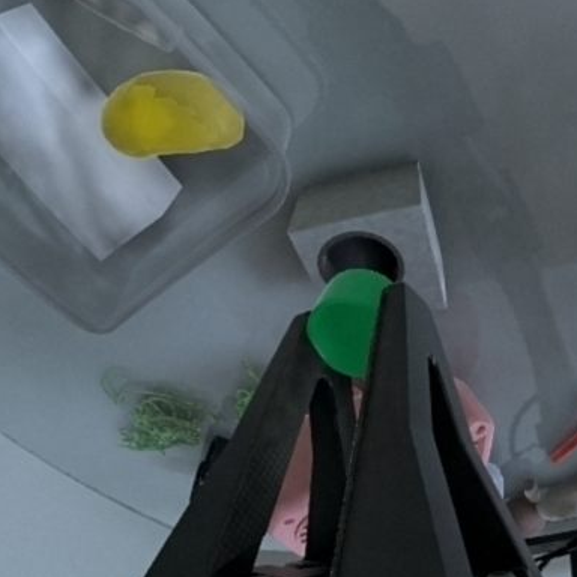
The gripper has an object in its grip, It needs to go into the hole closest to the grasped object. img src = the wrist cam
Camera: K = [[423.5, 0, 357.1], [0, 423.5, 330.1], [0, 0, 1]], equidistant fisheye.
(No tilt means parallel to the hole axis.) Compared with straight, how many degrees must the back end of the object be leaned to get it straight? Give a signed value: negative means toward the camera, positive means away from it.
+9.6°
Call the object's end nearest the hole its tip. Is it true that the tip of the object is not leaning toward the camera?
Yes
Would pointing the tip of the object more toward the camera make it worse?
No
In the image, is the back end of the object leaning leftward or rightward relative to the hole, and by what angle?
Leftward, 11.6°
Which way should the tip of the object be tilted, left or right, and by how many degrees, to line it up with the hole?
Left, 11.6 degrees
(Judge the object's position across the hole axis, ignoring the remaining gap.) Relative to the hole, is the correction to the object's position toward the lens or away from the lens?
Away from the lens
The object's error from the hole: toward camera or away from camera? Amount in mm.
Toward camera, 11.8 mm.
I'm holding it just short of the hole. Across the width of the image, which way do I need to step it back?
To the left.
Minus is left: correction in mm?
-2.3 mm
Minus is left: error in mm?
2.3 mm
